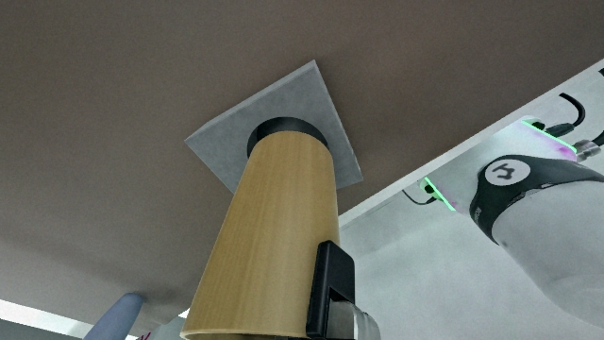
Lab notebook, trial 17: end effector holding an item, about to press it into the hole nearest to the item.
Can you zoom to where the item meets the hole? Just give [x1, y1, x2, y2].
[140, 30, 450, 340]
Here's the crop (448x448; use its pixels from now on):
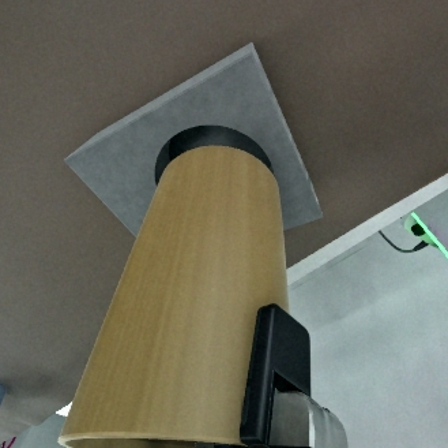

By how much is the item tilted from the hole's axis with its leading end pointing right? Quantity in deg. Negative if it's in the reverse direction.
-2

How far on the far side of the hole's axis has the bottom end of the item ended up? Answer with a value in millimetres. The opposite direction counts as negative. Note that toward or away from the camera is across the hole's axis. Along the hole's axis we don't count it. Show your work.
Leading end at [219, 195], hole at [213, 184]
Gap along the axis ≈ 6.6 mm
Pushed straight in, it lands at [220, 190]
Its miss has a component of 4.7 px to the far side
Scale that way ≈ 1.21 px/mm
Offset = 4.7 / 1.21 = 3.9 mm
Answer: 3.9

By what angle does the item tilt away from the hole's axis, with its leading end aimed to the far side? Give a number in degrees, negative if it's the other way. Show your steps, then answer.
If it were straight, the item would be seen about 34° from end-on
It's seen about 42° from end-on
Its tail end leans 42 - 34 = 8° to the far side, so its leading end points to the near side
Answer: -8
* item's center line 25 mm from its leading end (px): [215, 222]
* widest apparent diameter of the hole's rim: 121 px
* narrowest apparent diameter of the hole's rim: 104 px
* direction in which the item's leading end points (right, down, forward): [0.05, -0.68, 0.73]
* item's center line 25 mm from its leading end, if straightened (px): [215, 218]
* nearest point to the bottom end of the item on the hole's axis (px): [212, 189]
